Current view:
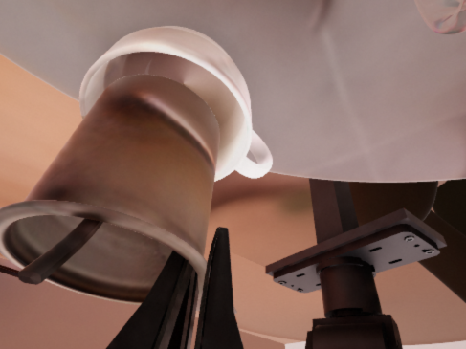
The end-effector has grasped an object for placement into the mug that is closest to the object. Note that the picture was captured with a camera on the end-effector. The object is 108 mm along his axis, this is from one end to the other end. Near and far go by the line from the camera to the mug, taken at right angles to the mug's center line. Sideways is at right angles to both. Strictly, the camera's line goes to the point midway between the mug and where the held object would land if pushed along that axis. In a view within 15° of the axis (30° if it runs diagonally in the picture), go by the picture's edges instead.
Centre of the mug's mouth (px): (166, 132)
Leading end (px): (159, 131)
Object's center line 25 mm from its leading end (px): (147, 161)
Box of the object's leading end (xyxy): [97, 73, 220, 173]
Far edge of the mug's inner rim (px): (148, 178)
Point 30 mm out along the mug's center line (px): (153, 169)
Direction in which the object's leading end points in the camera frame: [0.11, -0.76, 0.64]
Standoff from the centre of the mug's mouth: 4 mm
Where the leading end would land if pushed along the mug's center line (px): (160, 127)
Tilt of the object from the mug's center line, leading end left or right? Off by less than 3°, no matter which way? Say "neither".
neither
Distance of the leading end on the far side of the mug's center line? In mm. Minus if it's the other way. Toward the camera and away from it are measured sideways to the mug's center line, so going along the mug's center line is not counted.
-2
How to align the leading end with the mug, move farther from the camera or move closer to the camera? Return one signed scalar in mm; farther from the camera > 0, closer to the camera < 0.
2
